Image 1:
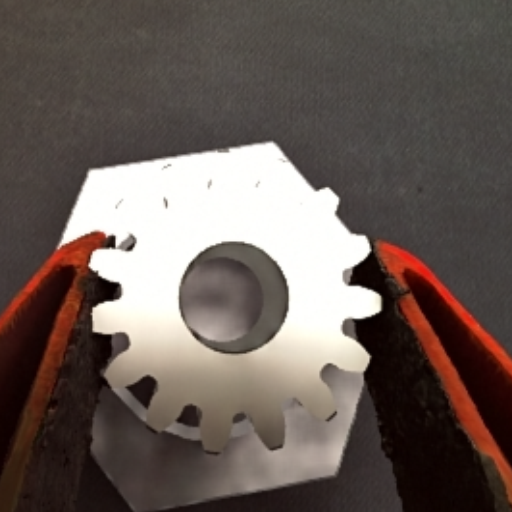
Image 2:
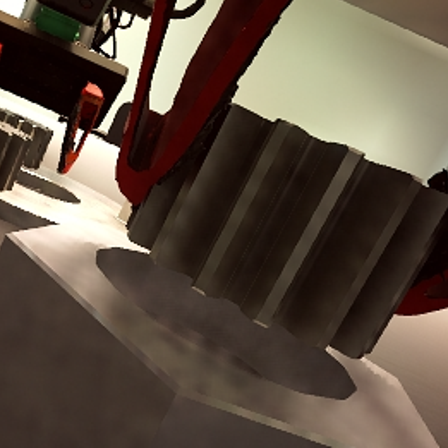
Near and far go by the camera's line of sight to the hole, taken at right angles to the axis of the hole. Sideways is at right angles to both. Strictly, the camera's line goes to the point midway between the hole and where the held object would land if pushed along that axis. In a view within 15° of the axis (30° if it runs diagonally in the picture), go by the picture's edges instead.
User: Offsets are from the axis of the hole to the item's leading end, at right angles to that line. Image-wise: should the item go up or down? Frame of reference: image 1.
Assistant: Down

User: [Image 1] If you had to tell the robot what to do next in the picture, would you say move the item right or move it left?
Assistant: I'd say move it left.

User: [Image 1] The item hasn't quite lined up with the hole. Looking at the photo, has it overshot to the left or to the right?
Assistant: It has overshot to the right.
